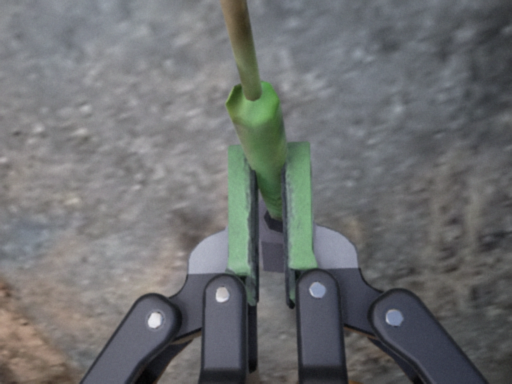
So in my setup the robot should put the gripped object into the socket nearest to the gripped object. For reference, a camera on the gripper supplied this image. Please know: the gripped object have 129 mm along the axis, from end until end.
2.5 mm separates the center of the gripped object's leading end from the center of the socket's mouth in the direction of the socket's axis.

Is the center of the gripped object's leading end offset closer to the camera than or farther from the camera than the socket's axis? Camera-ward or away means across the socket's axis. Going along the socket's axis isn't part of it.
Farther

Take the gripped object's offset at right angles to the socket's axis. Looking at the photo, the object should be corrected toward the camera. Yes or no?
Yes

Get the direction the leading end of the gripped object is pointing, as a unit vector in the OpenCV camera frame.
[0.13, 0.30, 0.94]

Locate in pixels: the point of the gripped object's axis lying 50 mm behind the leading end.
(270, 166)

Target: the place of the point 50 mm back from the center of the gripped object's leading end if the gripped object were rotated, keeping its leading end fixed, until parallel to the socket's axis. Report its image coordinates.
(282, 137)

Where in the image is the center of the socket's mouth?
(281, 217)

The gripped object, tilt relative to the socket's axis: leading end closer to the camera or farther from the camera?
Farther

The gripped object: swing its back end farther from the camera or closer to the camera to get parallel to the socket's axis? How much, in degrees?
Farther, 13°

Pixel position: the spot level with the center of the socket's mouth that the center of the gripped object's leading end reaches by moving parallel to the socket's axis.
(281, 210)

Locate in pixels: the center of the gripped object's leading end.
(281, 207)
